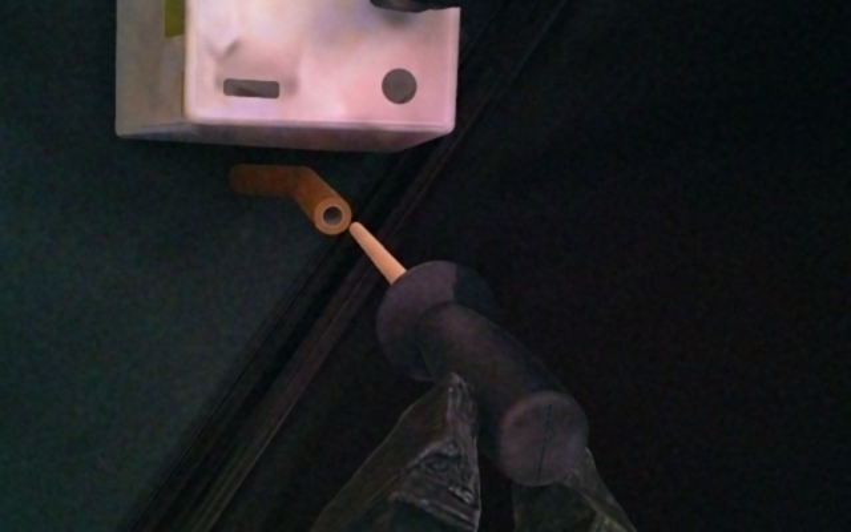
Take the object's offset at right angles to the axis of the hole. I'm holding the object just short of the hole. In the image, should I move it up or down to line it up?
up

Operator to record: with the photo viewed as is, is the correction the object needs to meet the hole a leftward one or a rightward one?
Leftward

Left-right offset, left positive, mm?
-4 mm

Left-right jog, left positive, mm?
4 mm
